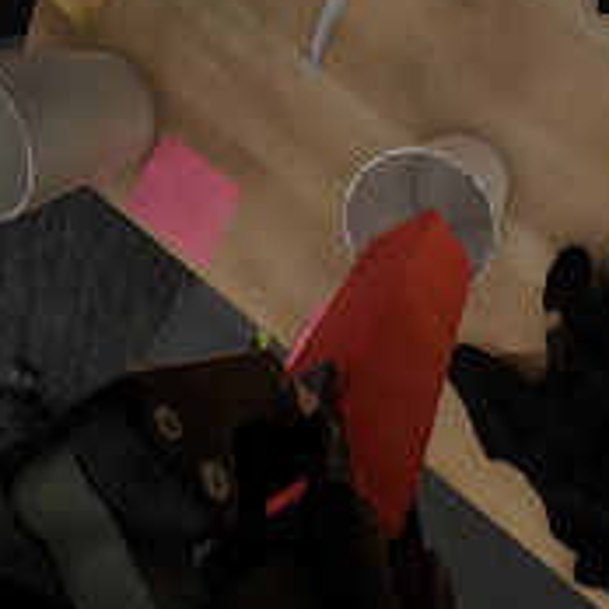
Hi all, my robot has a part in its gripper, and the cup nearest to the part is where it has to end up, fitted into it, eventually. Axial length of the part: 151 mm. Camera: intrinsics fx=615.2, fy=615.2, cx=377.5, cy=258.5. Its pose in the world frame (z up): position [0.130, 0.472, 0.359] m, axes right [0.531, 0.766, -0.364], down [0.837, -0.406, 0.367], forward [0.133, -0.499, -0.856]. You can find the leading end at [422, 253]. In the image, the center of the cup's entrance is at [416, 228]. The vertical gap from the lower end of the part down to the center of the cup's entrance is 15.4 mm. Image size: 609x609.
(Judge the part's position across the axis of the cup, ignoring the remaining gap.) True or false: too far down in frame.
True

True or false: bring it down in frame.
False

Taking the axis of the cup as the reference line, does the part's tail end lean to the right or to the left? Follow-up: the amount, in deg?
7° right

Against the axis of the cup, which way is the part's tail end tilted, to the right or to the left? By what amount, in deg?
7° right

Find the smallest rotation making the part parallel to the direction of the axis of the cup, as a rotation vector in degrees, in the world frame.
[3, -7, 0]

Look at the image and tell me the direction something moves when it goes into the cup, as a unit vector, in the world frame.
[0.00, 0.00, -1.00]

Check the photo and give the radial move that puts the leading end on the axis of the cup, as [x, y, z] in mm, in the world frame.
[-9.4, -3.0, 0.0]

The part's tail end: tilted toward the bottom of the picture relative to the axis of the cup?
yes

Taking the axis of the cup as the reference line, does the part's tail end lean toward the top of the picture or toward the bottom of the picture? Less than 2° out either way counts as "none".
down

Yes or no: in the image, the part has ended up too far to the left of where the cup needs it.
No

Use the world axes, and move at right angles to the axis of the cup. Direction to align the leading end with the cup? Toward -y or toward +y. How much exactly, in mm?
3.0 mm -y

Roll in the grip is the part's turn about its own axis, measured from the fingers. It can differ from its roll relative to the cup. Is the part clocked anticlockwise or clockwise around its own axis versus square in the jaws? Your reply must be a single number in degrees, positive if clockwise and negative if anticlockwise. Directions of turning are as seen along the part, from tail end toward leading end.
-1

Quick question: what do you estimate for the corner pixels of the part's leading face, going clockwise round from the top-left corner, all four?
[369, 239], [435, 204], [475, 267], [409, 297]

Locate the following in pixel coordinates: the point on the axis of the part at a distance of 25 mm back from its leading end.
[410, 278]

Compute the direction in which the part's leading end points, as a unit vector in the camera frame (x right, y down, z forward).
[0.25, -0.44, 0.86]

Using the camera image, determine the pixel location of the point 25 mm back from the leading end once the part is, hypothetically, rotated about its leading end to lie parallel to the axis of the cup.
[404, 274]

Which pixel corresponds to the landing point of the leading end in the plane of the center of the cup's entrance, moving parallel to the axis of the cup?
[431, 241]
